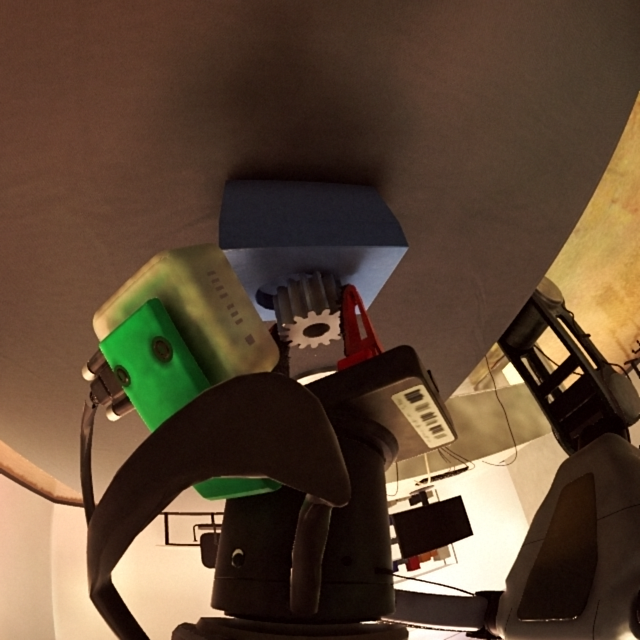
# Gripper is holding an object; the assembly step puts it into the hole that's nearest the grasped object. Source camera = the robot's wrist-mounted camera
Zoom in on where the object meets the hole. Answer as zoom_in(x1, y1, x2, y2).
zoom_in(220, 200, 390, 370)
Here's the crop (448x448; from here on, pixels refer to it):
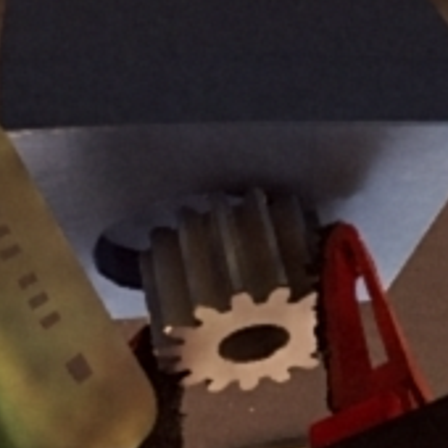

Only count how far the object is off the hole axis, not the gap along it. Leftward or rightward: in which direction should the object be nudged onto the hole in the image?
Leftward

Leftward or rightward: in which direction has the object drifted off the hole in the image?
Rightward
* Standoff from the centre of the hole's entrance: 3.9 mm
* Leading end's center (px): [232, 248]
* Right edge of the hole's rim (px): [282, 231]
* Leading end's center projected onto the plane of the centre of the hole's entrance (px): [229, 234]
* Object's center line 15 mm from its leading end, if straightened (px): [243, 307]
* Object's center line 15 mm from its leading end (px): [244, 303]

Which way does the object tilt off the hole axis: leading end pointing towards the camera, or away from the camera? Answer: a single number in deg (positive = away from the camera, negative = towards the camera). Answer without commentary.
6
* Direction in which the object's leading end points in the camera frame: [-0.20, -0.84, 0.51]
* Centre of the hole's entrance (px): [187, 248]
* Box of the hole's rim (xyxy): [92, 193, 282, 292]

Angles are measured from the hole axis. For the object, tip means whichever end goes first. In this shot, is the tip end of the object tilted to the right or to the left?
It's tilted to the left.
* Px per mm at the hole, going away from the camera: 2.1
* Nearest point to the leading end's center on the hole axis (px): [190, 262]
